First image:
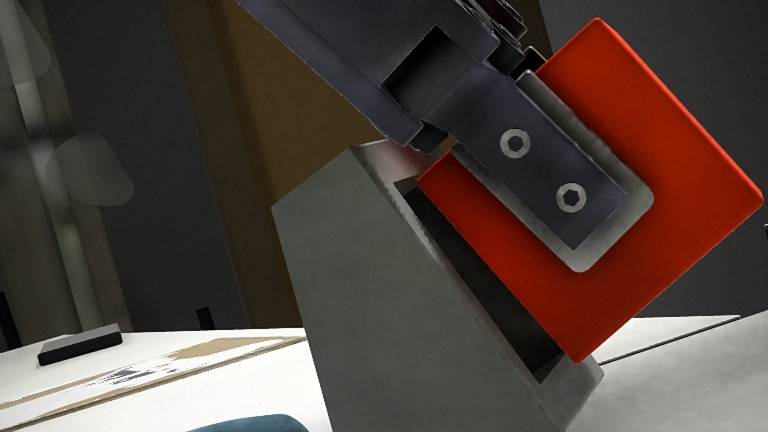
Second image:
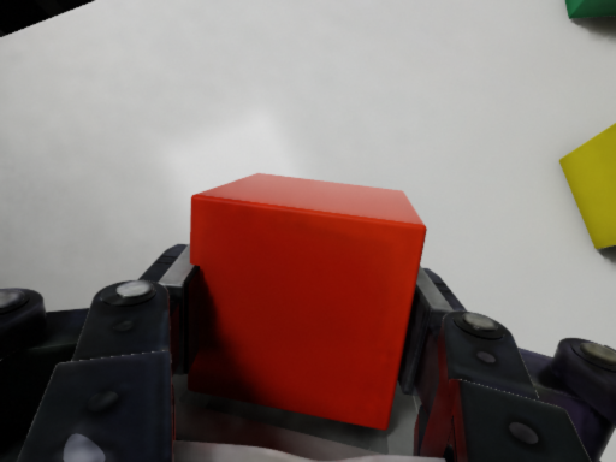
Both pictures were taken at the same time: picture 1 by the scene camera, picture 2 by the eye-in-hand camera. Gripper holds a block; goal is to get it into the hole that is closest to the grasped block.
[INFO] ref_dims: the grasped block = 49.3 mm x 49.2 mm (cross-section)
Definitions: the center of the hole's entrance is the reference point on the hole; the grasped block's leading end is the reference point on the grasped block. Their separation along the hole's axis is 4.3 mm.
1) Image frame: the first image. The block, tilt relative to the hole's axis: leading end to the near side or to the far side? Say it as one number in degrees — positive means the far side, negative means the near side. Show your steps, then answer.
If it were straight, the block would be seen about 78° from end-on
It's seen about 82° from end-on
Its rear end leans 82 - 78 = 4° to the far side, so its leading end points to the near side
So: -4
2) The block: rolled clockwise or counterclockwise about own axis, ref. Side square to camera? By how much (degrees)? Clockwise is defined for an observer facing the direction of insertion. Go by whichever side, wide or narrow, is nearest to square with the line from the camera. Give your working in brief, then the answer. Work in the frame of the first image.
Across its leading end, its midline runs from (434, 179) to (587, 352)
Square to the camera, that would run from (433, 179) to (587, 351)
So it's rolled about 2° clockwise
So: clockwise, 2°
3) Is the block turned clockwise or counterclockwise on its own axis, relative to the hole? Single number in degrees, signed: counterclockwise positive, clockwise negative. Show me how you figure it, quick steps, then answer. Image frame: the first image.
Across its leading end, its midline runs from (434, 179) to (587, 352)
Matched to the hole, that would run from (433, 179) to (587, 351)
So it's rolled about 1° clockwise
So: -1
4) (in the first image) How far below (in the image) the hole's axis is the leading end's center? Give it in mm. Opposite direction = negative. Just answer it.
2.2
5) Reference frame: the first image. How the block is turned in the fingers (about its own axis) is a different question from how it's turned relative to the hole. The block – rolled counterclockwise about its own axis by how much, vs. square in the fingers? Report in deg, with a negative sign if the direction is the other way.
-10
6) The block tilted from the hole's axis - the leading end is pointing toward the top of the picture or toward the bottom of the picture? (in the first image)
down
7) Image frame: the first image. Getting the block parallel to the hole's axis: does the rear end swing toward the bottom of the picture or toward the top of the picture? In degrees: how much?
down, 5°
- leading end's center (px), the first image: (510, 265)
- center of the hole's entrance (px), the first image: (488, 268)
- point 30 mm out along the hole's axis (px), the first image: (600, 185)
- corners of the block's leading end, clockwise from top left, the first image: (413, 181), (452, 176), (596, 339), (576, 366)
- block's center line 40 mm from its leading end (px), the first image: (651, 139)
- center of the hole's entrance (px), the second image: (297, 370)
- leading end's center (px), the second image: (301, 353)
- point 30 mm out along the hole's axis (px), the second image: (315, 274)
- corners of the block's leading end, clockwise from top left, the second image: (247, 304), (381, 327), (388, 433), (185, 392)
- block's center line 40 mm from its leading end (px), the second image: (315, 225)
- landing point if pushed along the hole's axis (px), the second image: (298, 366)
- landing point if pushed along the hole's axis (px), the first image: (494, 276)
